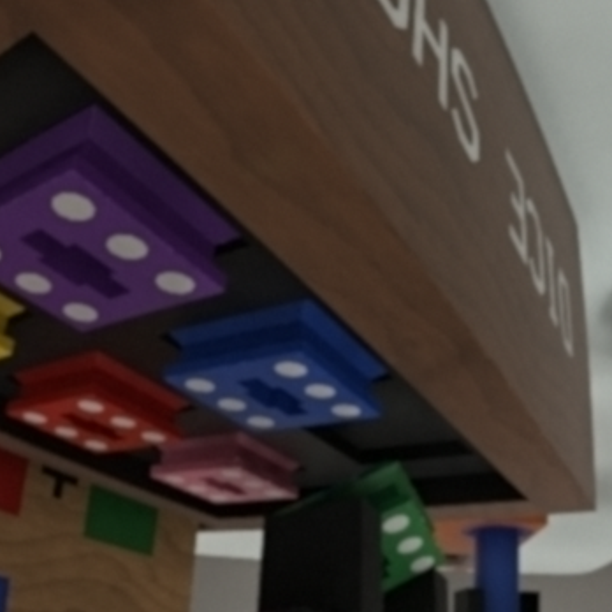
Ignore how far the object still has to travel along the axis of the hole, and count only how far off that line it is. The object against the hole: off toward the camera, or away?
toward the camera
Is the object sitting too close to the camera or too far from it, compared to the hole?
Too close
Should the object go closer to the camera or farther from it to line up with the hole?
Farther
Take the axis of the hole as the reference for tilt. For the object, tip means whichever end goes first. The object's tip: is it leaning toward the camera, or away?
away
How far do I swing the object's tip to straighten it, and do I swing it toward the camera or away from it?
23°, toward the camera
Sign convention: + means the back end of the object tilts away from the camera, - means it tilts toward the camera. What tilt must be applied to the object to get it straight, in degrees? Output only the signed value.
+23
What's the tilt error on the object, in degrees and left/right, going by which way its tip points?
19° left
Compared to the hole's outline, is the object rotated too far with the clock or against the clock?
with
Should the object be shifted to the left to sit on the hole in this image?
No
